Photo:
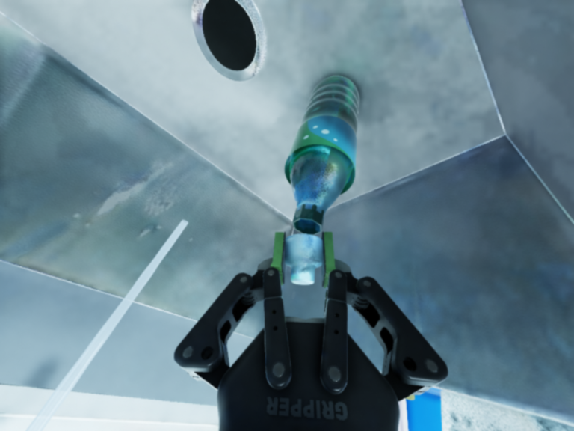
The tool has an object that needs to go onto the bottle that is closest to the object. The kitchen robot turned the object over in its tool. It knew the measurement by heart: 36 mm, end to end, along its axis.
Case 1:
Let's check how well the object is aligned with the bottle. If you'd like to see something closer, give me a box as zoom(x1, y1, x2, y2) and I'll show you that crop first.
zoom(250, 200, 360, 310)
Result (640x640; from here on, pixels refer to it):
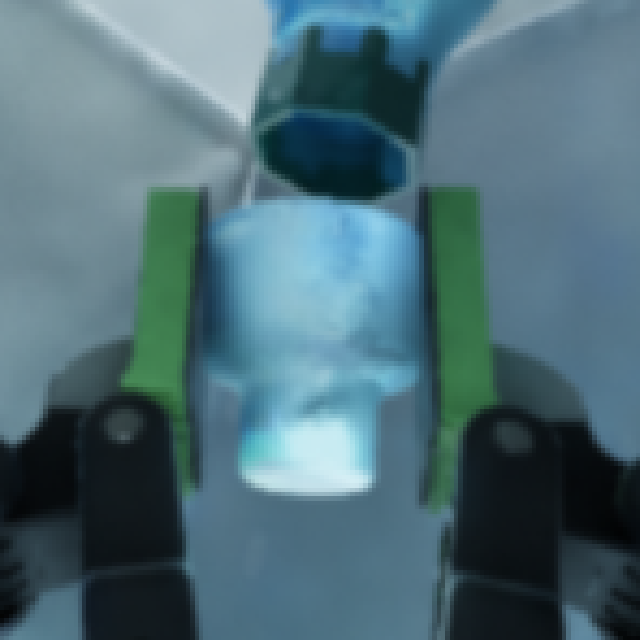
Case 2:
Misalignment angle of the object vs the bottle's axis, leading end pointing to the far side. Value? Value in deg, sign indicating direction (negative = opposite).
-5
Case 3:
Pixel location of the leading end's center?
(312, 241)
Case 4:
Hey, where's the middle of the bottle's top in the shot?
(332, 159)
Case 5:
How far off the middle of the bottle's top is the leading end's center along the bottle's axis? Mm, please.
16.3 mm
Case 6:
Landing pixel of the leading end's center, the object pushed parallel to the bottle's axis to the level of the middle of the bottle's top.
(330, 154)
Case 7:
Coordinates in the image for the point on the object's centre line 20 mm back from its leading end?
(309, 369)
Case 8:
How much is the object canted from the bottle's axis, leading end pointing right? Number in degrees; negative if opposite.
-10
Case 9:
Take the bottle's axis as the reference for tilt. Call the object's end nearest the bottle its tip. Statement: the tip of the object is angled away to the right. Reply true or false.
false
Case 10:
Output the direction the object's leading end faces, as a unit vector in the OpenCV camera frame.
[0.06, -0.87, 0.50]
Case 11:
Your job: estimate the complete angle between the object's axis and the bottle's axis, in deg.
11
